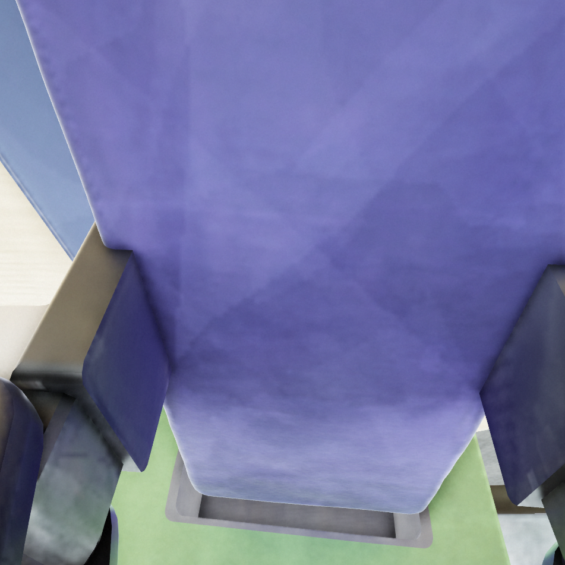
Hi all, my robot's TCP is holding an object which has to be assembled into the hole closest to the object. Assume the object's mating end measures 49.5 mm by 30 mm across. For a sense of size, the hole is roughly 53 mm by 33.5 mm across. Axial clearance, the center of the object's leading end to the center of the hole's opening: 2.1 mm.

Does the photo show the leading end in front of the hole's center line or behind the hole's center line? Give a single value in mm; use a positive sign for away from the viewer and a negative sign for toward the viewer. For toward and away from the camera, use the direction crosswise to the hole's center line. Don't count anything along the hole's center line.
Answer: 1
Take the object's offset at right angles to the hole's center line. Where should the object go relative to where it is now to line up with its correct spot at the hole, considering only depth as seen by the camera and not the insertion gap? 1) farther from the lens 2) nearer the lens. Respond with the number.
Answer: 2
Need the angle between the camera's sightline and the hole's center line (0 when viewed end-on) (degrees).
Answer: 26°
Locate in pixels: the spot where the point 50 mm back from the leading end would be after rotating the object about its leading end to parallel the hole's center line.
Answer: (315, 291)
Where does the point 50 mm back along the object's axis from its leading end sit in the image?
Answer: (319, 291)
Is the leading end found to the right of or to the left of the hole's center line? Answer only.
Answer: Right
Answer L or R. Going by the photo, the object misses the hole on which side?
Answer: R
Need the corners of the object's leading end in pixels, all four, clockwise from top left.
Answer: (222, 384), (397, 396), (414, 517), (200, 498)
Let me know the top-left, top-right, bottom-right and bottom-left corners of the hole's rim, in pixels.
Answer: (202, 385), (402, 398), (423, 541), (171, 516)
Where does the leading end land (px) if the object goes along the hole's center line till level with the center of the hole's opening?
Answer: (306, 447)
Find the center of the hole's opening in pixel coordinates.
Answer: (296, 452)
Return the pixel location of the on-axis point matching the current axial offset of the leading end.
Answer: (296, 448)
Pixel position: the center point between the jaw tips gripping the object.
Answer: (322, 214)
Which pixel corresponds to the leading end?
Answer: (306, 443)
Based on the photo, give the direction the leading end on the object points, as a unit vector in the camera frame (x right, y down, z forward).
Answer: [0.04, 0.72, 0.70]
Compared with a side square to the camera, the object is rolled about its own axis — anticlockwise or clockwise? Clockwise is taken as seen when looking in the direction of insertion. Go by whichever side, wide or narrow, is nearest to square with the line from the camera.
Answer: Anticlockwise
